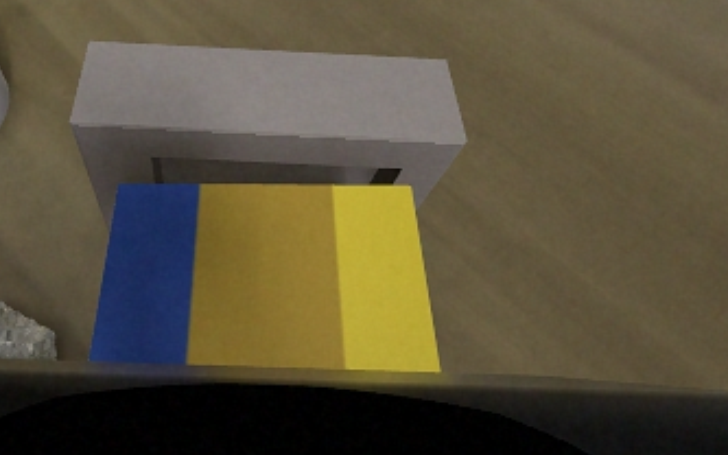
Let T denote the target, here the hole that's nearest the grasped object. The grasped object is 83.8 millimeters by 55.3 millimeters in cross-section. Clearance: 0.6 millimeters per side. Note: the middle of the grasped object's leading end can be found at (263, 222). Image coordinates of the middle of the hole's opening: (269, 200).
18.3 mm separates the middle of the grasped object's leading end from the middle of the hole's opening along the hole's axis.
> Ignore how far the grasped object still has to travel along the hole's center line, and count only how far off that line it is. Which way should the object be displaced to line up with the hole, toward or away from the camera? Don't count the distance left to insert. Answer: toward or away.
away
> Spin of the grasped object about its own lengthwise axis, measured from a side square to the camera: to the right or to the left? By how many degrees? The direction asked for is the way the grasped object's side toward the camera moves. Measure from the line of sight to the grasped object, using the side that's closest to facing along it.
1° left
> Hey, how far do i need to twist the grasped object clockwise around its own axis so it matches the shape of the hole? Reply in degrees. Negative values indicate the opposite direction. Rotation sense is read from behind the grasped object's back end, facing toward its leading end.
6
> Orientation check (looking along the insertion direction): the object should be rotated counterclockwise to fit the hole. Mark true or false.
False
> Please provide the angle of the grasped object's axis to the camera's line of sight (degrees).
68
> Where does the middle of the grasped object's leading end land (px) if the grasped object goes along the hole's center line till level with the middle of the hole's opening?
(263, 172)
